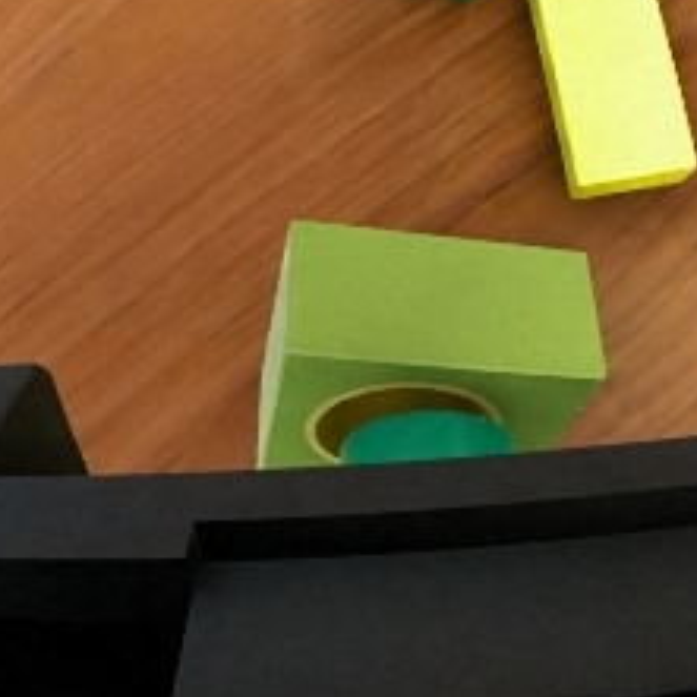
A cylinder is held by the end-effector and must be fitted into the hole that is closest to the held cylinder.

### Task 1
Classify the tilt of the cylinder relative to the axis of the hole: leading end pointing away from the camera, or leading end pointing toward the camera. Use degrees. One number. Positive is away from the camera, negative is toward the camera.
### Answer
-2

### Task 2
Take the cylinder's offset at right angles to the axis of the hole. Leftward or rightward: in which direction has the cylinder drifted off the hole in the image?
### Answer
Rightward

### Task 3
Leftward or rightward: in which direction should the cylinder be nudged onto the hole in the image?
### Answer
Leftward

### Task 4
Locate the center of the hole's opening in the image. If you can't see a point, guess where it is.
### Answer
[404, 432]

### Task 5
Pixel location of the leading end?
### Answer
[427, 447]

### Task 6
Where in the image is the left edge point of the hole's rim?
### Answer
[314, 435]

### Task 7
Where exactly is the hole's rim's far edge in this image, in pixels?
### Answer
[406, 470]

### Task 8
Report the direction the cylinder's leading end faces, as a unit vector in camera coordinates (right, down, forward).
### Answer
[-0.05, -0.81, 0.58]

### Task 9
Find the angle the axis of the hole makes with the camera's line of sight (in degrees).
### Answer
63

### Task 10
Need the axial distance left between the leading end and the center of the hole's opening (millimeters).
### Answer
3

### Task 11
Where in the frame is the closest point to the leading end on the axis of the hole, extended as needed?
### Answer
[404, 448]

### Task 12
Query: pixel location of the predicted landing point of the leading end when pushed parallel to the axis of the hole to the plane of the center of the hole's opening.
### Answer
[426, 432]
